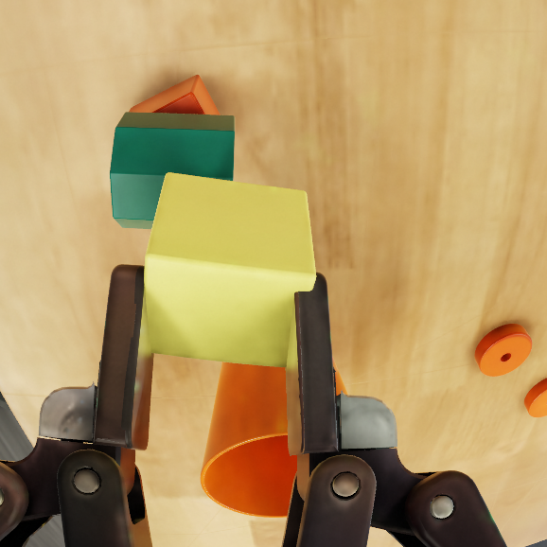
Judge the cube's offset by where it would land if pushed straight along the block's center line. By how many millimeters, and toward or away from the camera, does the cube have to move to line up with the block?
8.4 mm away from the camera.
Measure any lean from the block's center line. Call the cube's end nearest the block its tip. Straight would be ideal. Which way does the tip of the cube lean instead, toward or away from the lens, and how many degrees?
Toward the lens, 1.8°
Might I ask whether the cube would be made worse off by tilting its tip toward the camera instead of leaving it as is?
Yes
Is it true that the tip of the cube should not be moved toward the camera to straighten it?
Yes
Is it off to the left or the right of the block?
right
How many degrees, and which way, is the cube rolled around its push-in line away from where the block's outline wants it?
5.4° clockwise.
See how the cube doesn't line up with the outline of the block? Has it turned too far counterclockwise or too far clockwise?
clockwise
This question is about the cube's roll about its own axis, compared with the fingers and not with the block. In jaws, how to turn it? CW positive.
-6.6°
